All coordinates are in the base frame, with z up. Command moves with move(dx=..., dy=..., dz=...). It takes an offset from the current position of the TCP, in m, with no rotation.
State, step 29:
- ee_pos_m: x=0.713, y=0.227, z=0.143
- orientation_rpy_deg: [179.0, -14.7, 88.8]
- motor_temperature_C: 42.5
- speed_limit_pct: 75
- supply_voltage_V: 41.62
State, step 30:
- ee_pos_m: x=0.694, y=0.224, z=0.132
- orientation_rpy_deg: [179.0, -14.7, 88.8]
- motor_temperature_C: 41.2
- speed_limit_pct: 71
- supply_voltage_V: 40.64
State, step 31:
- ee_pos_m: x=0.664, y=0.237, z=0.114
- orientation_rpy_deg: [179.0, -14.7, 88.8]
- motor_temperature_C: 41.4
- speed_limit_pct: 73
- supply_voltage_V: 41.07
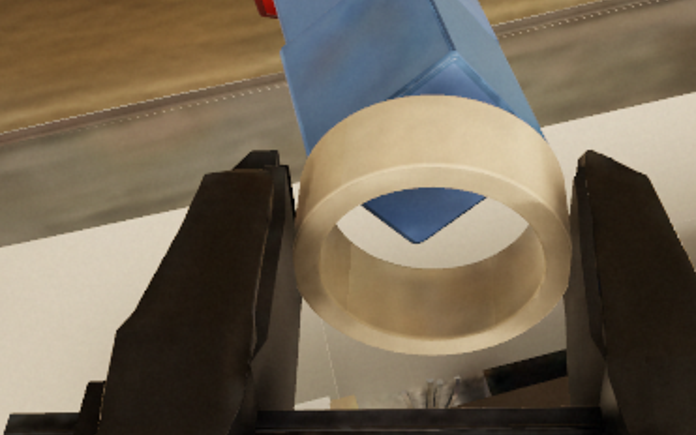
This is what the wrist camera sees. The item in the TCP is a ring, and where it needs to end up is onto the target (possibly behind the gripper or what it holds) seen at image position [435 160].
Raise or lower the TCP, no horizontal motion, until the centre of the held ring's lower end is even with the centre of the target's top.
move(dx=0.000, dy=0.000, dz=-0.008)
